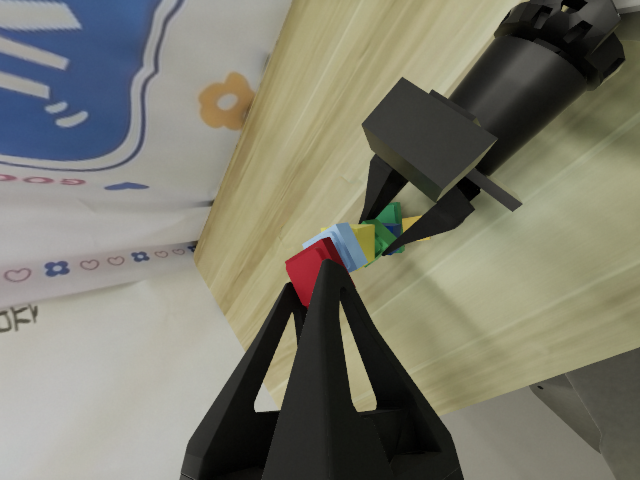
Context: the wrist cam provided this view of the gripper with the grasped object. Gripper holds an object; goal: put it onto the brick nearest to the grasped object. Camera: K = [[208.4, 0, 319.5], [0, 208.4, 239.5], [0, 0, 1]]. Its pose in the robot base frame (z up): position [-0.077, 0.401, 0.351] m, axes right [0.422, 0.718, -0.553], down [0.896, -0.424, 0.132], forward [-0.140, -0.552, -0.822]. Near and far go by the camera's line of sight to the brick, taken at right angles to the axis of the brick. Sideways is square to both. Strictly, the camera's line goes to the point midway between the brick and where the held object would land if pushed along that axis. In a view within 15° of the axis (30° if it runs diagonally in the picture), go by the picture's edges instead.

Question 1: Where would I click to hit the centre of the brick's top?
(323, 257)

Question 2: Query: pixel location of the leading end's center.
(322, 271)

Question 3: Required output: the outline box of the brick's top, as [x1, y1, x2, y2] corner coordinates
[301, 229, 349, 282]

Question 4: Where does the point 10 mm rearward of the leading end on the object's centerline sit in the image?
(313, 276)

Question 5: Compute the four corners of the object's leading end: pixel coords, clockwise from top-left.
(294, 258), (330, 236), (356, 287), (316, 303)

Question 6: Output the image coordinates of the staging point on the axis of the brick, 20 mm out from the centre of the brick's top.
(304, 264)

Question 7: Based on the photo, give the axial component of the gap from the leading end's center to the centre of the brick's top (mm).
10.3

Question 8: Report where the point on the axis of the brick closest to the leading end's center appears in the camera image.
(314, 260)

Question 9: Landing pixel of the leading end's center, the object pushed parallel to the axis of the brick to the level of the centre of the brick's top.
(331, 267)

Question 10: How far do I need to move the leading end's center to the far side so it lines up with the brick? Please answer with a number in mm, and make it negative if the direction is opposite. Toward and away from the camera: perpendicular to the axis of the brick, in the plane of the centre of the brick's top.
+2.6

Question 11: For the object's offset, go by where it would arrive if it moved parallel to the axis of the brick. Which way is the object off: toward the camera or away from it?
Toward the camera, 2.6 mm.

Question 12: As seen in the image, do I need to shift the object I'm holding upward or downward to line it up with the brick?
upward

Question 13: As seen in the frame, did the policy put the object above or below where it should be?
Below

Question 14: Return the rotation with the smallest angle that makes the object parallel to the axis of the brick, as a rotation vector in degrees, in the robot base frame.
[0, -1, 0]

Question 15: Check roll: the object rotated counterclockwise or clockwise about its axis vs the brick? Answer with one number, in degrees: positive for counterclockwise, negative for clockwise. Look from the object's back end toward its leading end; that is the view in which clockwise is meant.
+1

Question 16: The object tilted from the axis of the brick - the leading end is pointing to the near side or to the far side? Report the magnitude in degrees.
0°

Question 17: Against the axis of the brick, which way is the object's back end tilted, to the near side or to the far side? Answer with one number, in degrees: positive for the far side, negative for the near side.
0

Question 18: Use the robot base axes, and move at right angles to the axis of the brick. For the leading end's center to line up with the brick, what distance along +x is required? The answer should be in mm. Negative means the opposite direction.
-8.0

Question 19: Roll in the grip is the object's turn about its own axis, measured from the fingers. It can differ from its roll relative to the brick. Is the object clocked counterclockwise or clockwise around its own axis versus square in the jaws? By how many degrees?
1° counterclockwise

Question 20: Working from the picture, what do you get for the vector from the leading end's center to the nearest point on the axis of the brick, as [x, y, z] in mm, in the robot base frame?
[-8.0, -2.2, 0.0]
